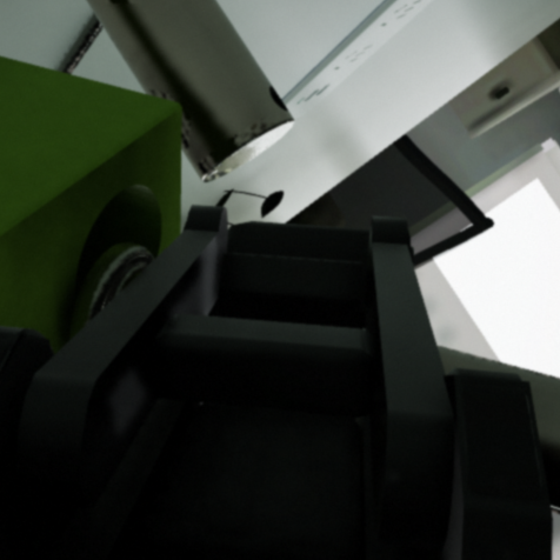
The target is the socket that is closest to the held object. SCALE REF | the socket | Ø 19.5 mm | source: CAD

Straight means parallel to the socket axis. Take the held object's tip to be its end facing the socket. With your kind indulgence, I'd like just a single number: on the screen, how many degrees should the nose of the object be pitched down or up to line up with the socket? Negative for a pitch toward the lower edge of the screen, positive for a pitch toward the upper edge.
+4.2°
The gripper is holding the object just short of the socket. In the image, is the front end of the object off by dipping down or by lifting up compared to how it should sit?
down
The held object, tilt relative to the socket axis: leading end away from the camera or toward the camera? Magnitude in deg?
3.1° toward
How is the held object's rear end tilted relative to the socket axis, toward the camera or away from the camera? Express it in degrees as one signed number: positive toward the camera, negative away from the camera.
-3.1
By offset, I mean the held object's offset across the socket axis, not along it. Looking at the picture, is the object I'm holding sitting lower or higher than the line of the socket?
lower
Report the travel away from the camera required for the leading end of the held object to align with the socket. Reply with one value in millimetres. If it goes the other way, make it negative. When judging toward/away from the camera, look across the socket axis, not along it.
0.9
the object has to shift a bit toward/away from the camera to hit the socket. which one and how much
away, 0.9 mm
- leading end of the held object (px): [104, 312]
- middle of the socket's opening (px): [120, 260]
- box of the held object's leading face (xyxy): [65, 240, 139, 383]
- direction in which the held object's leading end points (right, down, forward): [-0.89, -0.24, 0.38]
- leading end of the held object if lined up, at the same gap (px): [127, 262]
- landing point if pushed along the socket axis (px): [98, 309]
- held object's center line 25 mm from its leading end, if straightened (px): [286, 382]
